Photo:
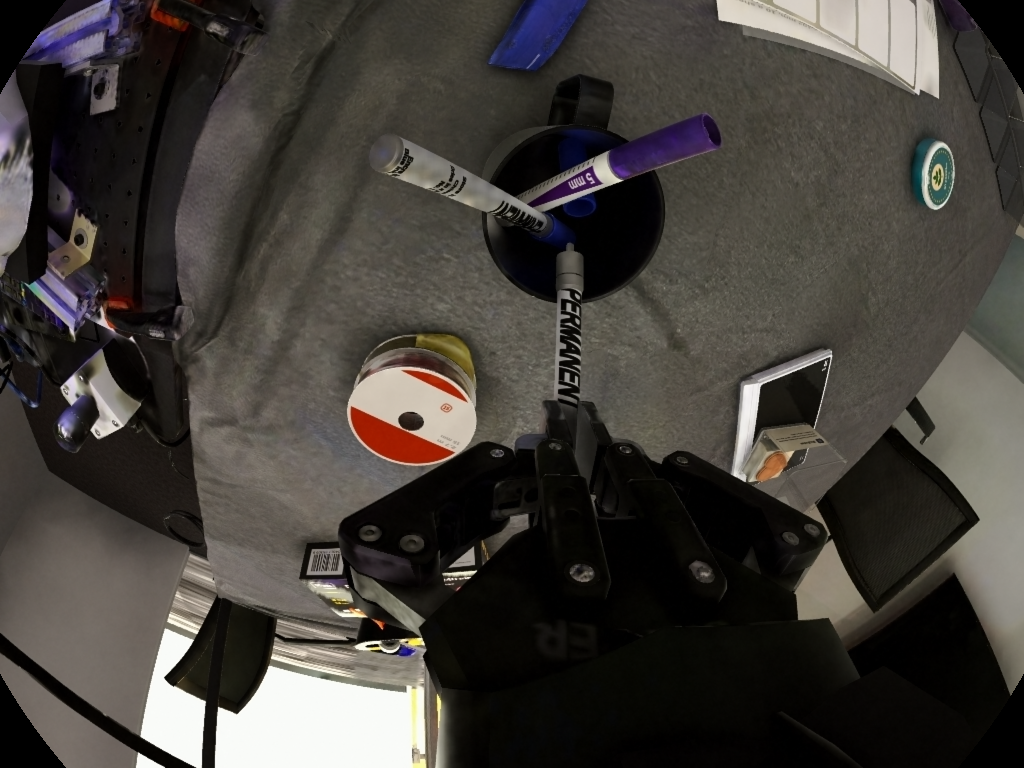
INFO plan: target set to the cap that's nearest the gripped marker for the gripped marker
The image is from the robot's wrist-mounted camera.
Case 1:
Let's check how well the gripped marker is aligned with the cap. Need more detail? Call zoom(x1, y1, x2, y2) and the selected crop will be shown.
zoom(470, 160, 670, 360)
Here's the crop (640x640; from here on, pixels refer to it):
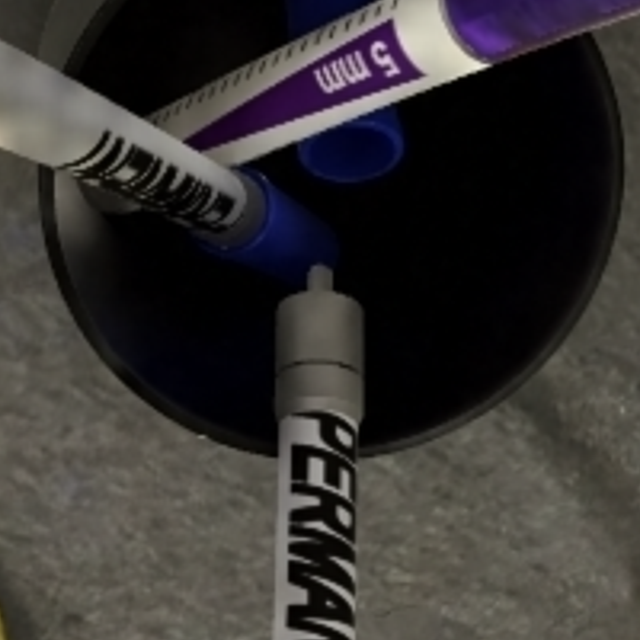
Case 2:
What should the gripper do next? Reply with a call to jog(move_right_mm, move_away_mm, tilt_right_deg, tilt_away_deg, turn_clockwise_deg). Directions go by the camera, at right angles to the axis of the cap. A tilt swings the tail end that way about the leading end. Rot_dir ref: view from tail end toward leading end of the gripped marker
jog(6.9, 1.5, 5, -1, 0)
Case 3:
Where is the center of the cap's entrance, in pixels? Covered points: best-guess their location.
(351, 152)
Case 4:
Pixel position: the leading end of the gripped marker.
(320, 266)
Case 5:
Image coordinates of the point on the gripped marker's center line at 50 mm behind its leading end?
(315, 581)
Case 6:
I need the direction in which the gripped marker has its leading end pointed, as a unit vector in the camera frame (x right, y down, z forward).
[0.06, -0.98, 0.17]
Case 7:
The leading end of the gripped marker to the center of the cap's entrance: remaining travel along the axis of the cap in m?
0.0221 m
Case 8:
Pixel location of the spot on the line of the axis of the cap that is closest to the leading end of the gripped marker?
(365, 267)
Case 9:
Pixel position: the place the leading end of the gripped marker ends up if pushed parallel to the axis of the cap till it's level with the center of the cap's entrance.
(308, 151)
